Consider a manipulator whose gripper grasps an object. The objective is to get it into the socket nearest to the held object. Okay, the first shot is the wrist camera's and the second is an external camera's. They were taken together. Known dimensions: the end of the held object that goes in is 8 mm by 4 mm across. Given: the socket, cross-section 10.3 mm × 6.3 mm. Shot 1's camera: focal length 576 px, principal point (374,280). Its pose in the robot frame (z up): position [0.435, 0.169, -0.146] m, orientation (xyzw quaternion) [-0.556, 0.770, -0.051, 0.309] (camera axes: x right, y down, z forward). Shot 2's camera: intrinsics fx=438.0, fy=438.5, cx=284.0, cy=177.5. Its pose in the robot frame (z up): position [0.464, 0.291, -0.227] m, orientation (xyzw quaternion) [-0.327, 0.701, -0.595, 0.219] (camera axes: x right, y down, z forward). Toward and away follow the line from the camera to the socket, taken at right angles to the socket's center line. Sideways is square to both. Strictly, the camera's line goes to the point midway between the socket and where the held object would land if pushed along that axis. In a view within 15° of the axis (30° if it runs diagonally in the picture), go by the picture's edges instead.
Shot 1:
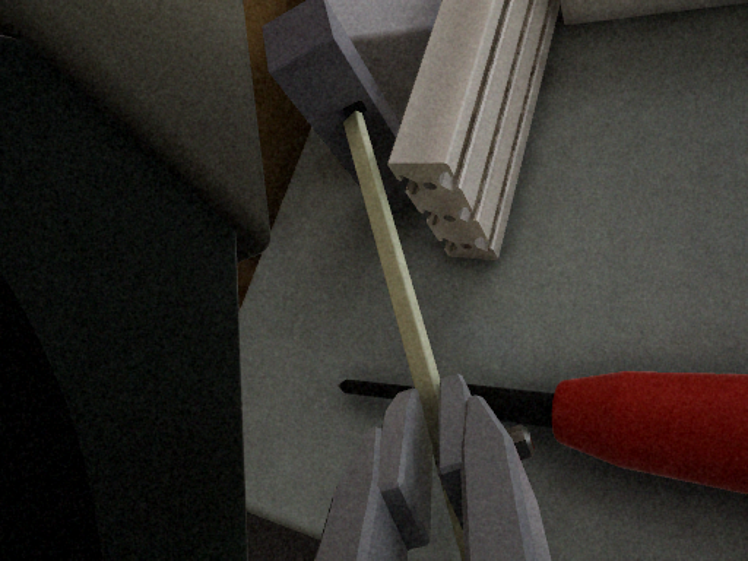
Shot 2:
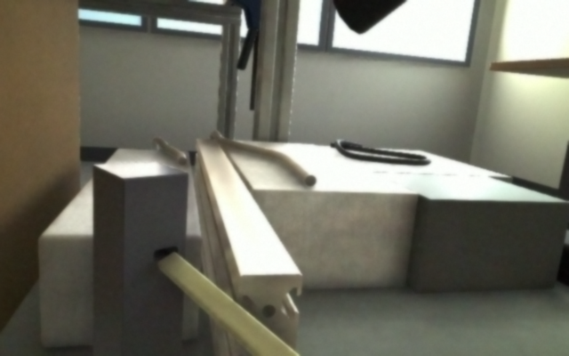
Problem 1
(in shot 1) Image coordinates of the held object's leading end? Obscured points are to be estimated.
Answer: (352,117)
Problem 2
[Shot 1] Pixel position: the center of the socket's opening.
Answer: (352,111)
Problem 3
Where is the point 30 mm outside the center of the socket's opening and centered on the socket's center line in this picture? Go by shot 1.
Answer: (367,167)
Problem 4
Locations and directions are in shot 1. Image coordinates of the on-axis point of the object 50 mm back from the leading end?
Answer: (383,226)
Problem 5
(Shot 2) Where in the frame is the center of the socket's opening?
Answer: (165,255)
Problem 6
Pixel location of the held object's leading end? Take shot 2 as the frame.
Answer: (166,259)
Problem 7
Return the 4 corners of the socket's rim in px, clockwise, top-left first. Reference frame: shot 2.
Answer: (153,250), (178,245), (177,260), (153,266)
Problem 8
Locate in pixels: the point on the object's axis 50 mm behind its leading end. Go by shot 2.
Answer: (248,331)
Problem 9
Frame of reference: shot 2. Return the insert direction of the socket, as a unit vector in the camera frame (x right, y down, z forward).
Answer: [-0.69, -0.20, 0.70]
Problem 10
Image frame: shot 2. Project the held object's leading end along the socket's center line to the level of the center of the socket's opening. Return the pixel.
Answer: (163,257)
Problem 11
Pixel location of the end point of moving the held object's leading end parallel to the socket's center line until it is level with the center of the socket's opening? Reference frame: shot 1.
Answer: (351,113)
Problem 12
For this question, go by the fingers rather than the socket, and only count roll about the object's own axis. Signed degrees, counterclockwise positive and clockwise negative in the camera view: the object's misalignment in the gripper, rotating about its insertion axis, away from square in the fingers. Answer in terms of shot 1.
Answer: 27°
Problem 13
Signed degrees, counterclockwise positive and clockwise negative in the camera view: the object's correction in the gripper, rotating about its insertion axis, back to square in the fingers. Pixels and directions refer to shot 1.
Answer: -27°
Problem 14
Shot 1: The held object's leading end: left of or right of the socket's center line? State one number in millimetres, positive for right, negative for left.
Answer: -0.6
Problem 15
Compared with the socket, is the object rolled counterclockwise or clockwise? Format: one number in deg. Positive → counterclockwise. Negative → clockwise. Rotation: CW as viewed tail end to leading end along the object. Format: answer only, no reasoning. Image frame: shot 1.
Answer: 24
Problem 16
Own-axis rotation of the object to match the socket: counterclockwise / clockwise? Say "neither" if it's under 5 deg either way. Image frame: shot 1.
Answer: clockwise
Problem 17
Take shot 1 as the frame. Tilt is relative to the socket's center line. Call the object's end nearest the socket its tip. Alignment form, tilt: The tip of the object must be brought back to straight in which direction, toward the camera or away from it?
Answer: The tip must be brought back 6° away from the camera.
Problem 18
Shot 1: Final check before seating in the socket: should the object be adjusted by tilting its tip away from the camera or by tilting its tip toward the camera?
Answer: It should be adjusted by tilting its tip 6° away from the camera.
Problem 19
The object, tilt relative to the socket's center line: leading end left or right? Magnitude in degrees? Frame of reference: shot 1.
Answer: left, 1 deg
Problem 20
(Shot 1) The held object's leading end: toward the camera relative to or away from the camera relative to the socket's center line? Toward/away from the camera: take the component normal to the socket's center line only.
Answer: away
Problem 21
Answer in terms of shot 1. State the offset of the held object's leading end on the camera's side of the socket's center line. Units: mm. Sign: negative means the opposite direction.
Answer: -0.9
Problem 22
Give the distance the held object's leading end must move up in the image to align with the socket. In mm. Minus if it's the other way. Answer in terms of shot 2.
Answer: 1.1
